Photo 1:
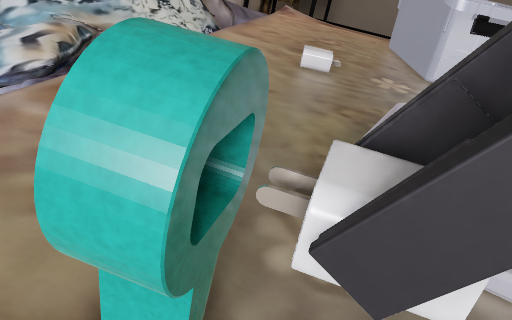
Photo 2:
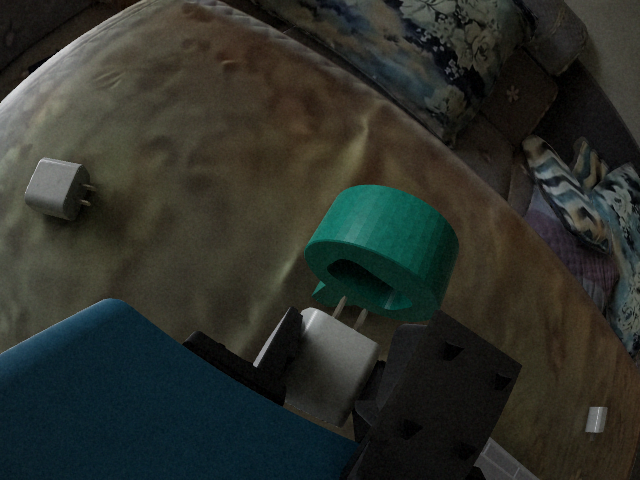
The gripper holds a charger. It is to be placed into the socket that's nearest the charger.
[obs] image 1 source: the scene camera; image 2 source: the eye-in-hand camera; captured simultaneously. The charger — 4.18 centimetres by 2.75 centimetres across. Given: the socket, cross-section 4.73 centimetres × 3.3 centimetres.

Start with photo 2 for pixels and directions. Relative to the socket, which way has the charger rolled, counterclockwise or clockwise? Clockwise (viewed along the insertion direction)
counterclockwise
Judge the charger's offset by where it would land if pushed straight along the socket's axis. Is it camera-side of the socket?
Yes.
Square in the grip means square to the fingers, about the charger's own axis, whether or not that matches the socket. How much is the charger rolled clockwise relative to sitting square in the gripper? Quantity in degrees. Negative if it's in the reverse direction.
1
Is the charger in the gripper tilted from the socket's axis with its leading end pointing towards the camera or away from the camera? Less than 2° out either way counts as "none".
none
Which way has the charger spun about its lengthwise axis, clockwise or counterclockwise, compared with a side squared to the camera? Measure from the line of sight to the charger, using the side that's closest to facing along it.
clockwise
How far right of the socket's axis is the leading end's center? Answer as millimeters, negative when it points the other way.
-2.2
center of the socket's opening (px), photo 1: [226, 174]
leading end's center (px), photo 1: [263, 181]
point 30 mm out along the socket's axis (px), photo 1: [317, 205]
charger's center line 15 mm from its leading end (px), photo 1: [311, 197]
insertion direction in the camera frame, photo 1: [-0.93, -0.31, 0.19]
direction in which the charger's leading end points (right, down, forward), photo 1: [-0.93, -0.30, 0.19]
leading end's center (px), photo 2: [355, 302]
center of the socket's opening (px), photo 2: [368, 286]
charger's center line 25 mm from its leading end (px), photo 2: [333, 346]
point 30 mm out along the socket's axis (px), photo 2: [343, 336]
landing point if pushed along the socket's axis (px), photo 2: [366, 282]
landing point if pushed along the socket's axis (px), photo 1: [223, 168]
